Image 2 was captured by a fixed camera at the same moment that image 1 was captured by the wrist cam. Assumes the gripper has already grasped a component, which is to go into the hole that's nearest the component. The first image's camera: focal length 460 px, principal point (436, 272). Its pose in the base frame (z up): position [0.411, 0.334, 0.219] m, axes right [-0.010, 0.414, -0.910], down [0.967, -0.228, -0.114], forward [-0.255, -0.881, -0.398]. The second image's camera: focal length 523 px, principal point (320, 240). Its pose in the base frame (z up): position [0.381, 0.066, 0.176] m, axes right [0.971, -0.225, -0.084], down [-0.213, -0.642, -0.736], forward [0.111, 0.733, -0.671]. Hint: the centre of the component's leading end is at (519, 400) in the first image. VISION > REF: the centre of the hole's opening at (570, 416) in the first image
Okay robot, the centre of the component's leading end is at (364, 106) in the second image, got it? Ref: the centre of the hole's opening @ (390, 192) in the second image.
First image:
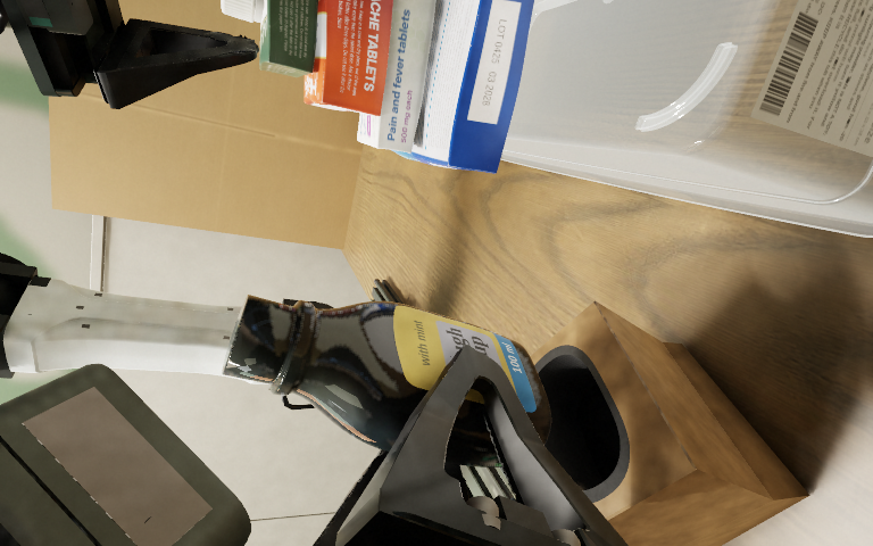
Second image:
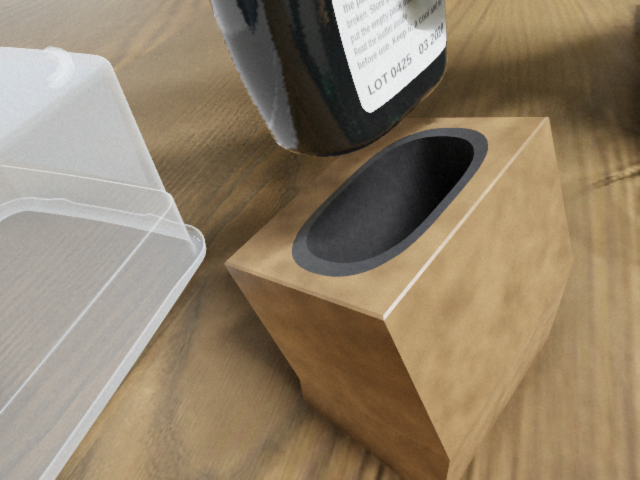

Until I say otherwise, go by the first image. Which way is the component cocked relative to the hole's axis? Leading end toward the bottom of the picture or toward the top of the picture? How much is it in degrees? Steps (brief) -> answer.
Leading end at (519, 400)
50 mm back along its center line: (404, 373)
If it were straight, that would be at (415, 358)
The difference has a component of 17.9 px toward the bottom of the picture
At about 3.0 px/mm, that's 17.9 / 3.0 = 6.0 mm
Its rear end leans asin(6.0 / 50) = 7° that way, so its leading end points toward the top of the picture
Final answer: up, 7°
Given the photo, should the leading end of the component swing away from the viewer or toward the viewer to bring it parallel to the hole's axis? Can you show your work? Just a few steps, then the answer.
Leading end at (519, 400)
50 mm back along its center line: (404, 373)
If it were straight, that would be at (415, 358)
The difference has a component of 5.8 px away from the viewer
At about 1.46 px/mm, that's 5.8 / 1.46 = 4.0 mm
Its rear end leans asin(4.0 / 50) = 5° that way, so its leading end points toward the viewer
Final answer: away
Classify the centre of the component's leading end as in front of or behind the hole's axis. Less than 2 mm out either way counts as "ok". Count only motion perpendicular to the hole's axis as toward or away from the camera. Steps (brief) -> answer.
The first image: leading end at (519, 400), hole at (570, 416)
The second image: leading end at (364, 106), hole at (390, 192)
Let g be the gap along the axis, d the offset away from the first image's camera, and s the offset downward in the first image
s ≈ 1.8 mm
In the first image it looks 19.6 mm out along the axis: 0.65 g + 0.76 d - 0.01 s = 19.6
In the second image it looks 21.9 mm out along the axis: 0.86 g - 0.51 d - 0.06 s = 21.9
Solving: g = 27.1 mm, d = 2.6 mm
Final answer: behind
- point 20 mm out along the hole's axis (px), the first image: (537, 403)
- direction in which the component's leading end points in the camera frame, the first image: [0.86, 0.30, 0.42]
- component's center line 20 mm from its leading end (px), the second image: (344, 25)
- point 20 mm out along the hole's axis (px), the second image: (366, 130)
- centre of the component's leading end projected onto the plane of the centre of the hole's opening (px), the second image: (397, 195)
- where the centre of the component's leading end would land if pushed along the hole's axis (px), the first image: (564, 419)
